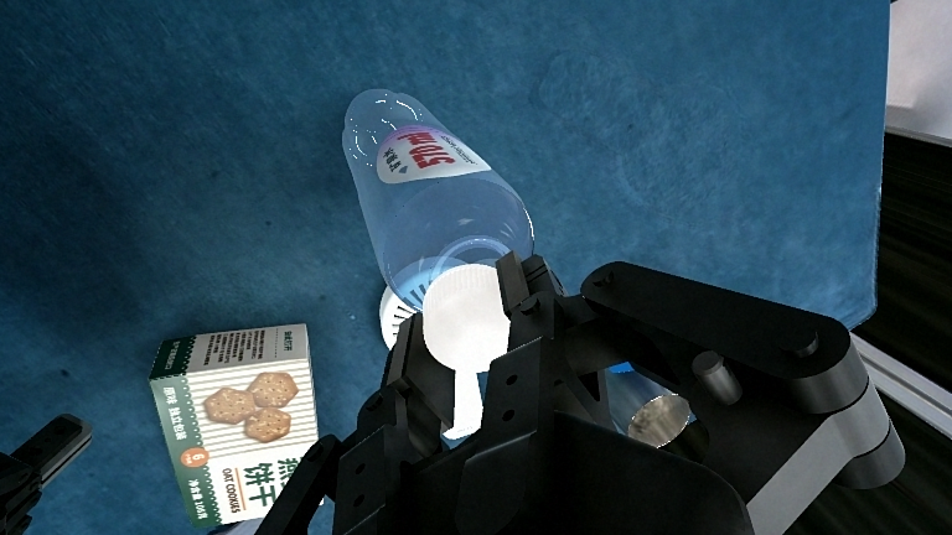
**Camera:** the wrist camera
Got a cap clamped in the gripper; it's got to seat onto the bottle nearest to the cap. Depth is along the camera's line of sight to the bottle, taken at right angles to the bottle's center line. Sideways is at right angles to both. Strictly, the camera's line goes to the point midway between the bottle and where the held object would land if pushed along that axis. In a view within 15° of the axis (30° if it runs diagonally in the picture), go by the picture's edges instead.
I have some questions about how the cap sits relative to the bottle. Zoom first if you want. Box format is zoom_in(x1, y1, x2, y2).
zoom_in(370, 200, 570, 400)
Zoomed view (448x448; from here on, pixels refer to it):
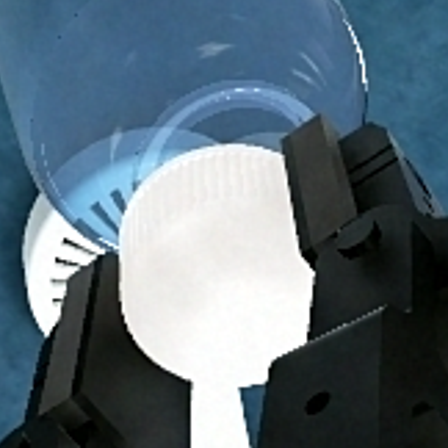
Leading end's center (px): [229, 241]
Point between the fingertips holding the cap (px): [235, 262]
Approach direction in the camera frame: [-0.28, -0.44, 0.85]
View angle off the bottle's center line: 33°
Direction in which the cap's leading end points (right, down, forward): [-0.06, -0.47, 0.88]
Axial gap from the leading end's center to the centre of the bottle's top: 0.0126 m
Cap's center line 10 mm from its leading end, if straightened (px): [249, 277]
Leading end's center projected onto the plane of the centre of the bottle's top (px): [206, 200]
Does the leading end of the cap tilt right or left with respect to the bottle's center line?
Right
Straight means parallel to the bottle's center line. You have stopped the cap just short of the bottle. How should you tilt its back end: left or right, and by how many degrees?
Right, 12°
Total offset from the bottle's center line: 0.0054 m
